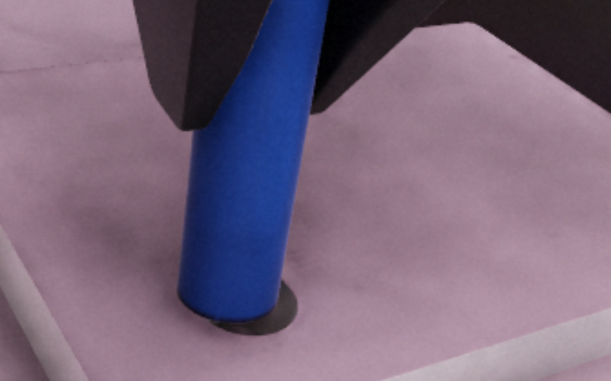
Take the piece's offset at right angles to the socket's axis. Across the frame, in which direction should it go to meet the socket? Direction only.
right
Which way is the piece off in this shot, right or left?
It's off to the left.
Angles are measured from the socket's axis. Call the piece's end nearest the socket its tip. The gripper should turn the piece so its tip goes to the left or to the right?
So the tip goes to the left.
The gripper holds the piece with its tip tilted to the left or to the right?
The tip is tilted to the right.
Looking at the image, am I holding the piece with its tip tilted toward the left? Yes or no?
No
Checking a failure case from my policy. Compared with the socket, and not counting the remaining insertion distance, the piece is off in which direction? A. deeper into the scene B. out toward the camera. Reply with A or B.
B
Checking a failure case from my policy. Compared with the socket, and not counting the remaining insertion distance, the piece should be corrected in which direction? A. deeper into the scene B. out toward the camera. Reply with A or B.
A
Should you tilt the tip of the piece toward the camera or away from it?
away
